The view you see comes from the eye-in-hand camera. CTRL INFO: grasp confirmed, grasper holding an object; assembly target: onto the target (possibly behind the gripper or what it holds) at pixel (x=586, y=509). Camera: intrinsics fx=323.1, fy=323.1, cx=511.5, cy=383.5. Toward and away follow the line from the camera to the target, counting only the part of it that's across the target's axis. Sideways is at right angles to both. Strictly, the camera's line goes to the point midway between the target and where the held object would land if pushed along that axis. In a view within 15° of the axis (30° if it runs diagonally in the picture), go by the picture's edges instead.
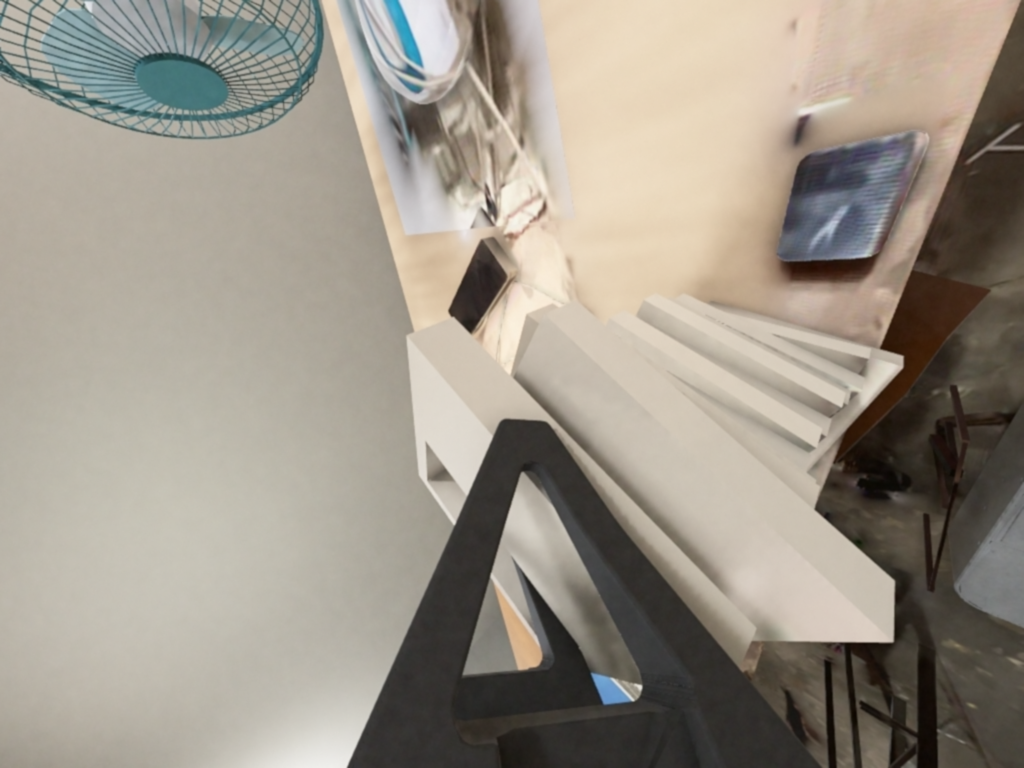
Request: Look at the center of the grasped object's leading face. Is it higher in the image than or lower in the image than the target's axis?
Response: higher
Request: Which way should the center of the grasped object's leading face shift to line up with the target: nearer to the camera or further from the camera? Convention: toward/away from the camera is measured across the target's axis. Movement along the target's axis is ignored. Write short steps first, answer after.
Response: Leading end at (525, 502), target at (586, 509)
Gap along the axis ≈ 15.1 mm
Pushed straight on, it lands at (547, 482)
Its miss has a component of 10.5 px further from the camera
Scale that way ≈ 1.19 px/mm
Offset = 10.5 / 1.19 = 8.8 mm
Final answer: nearer
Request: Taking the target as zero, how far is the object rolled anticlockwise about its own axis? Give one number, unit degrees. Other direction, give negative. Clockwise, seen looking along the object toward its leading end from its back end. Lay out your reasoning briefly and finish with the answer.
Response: Across its leading end, its midline runs from (447, 408) to (630, 630)
Matched to the target, that would run from (448, 404) to (625, 630)
So it's rolled about 4° anticlockwise
Final answer: 4
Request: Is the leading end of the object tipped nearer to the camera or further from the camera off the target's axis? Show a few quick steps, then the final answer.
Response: Leading end at (525, 502)
10 mm back along its center line: (508, 517)
If it were straight, that would be at (509, 517)
The difference has a component of 0.8 px further from the camera
At about 0.96 px/mm, that's 0.8 / 0.96 = 0.8 mm
Its back end leans asin(0.8 / 10) = 5° that way, so its leading end points nearer to the camera
Final answer: nearer
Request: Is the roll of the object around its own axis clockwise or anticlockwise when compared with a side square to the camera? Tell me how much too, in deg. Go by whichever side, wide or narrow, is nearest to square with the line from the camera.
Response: 5° anticlockwise
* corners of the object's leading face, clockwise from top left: (453, 316), (756, 628), (575, 631), (444, 458)
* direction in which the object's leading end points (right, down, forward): [0.74, -0.43, 0.52]
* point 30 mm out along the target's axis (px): (540, 560)
